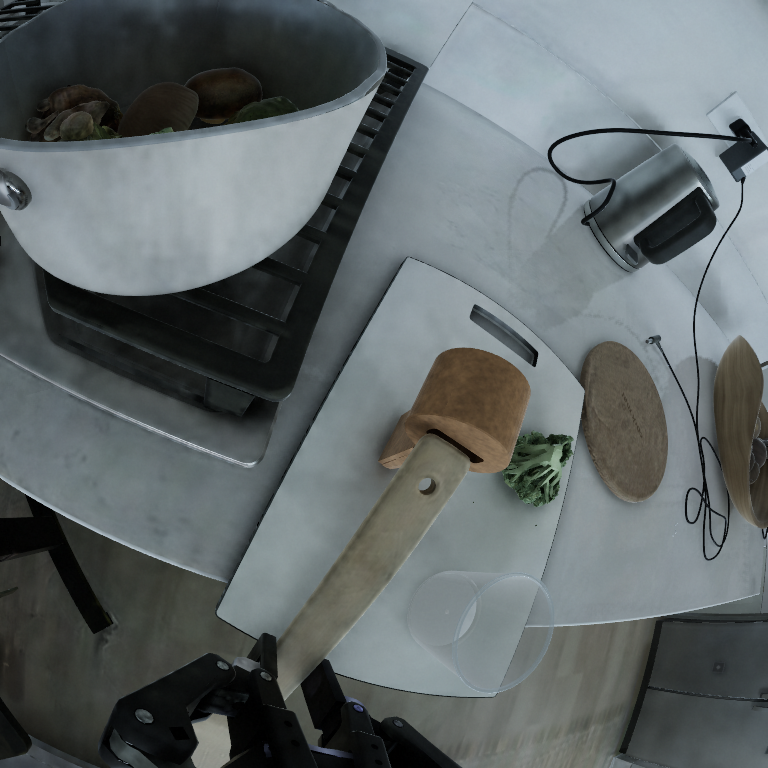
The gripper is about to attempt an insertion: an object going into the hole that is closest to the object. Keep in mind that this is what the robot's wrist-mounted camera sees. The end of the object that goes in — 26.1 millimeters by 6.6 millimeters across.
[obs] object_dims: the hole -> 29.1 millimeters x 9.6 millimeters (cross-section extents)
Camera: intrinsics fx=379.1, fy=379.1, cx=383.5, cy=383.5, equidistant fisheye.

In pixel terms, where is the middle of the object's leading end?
(451, 444)

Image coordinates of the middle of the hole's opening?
(455, 446)

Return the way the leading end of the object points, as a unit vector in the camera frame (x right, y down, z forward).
[0.56, -0.83, 0.06]

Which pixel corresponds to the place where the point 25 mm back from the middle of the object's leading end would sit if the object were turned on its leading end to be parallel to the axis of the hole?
(428, 497)

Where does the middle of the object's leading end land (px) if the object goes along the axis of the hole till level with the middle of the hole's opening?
(453, 440)

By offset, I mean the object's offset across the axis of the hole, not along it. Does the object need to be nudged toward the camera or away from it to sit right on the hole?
Away from it

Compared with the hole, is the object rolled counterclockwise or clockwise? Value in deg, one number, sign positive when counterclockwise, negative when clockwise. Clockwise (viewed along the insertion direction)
-0.7

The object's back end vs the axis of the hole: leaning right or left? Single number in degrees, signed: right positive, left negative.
-10.6

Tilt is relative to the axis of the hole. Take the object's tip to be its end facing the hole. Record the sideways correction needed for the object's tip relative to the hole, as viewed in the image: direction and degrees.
Left, 10.6°

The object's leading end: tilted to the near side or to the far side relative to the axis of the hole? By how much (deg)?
21.6 deg to the near side
